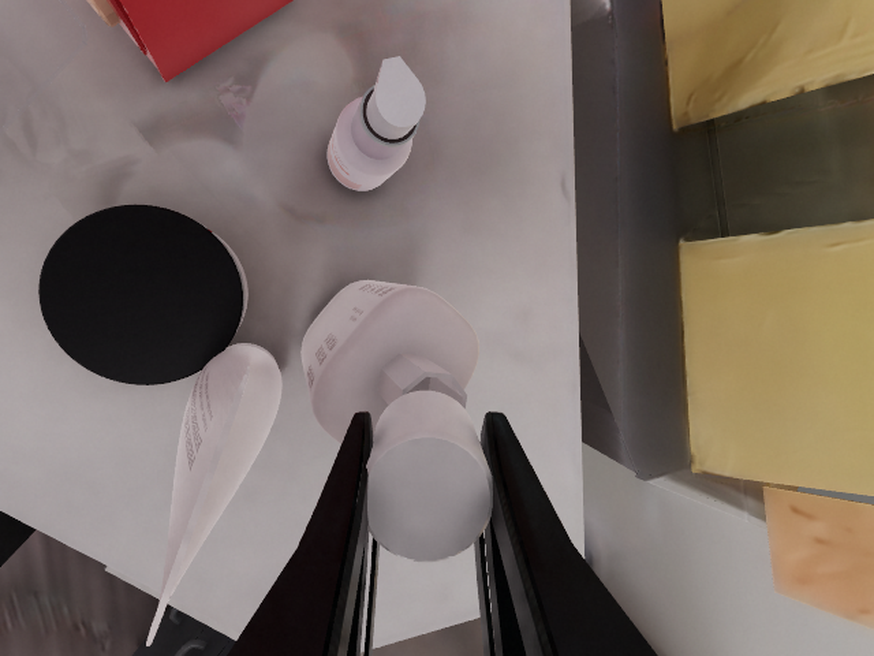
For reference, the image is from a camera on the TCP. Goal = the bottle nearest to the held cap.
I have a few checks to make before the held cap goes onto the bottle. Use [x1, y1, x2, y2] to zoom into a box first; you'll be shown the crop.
[240, 290, 530, 580]
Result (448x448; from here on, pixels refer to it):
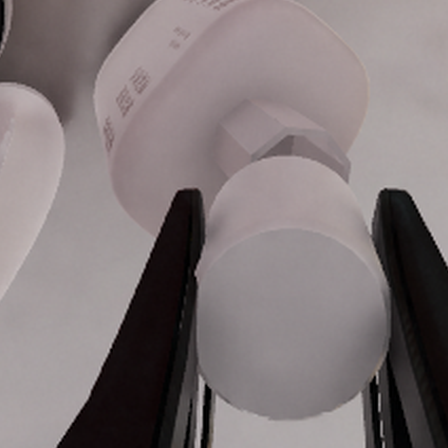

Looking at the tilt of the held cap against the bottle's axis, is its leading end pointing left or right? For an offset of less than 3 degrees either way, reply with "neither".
Right

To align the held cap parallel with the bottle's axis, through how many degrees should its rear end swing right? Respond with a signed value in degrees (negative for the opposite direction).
15

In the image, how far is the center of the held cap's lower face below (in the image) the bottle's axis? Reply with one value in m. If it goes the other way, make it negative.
0.0047

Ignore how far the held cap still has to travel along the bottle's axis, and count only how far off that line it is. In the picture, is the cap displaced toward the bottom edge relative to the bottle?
Yes

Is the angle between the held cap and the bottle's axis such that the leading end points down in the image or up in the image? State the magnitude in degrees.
3 degrees down

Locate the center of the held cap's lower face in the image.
[285, 233]

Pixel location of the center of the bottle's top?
[299, 180]

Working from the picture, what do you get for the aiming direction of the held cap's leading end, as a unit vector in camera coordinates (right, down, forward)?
[-0.03, -0.07, 1.00]

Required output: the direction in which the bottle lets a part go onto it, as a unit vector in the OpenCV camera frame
[-0.30, -0.11, 0.95]

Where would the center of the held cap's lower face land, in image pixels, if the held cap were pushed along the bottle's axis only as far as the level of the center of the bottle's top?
[265, 209]

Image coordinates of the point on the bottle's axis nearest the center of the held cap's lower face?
[322, 201]
